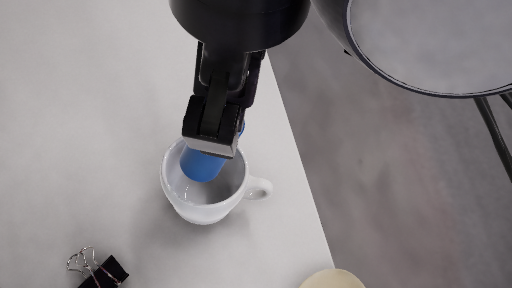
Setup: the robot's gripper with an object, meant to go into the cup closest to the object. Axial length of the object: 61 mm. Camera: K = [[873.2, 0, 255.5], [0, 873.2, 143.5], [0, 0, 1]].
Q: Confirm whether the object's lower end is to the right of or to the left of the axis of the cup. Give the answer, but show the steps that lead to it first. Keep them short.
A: Leading end at (199, 163), cup at (204, 168)
Gap along the axis ≈ 5.9 mm
Pushed straight in, it lands at (199, 167)
Its miss has a component of 5.5 px to the left
Scale that way ≈ 1.43 px/mm
Offset = 5.5 / 1.43 = 3.8 mm
So: Left
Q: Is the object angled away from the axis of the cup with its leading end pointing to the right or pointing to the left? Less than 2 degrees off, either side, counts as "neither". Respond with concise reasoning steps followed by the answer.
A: Leading end at (199, 163)
10 mm back along its center line: (203, 157)
If it were straight, that would be at (200, 156)
The difference has a component of 3.1 px to the right
At about 1.46 px/mm, that's 3.1 / 1.46 = 2.1 mm
Its rear end leans asin(2.1 / 10) = 12° that way, so its leading end points to the left
So: Left
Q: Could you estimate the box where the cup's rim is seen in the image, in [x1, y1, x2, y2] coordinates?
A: [164, 133, 244, 204]
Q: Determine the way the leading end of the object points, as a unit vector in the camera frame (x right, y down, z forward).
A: [-0.30, 0.47, 0.83]
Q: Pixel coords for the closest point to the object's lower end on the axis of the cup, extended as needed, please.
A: (205, 164)
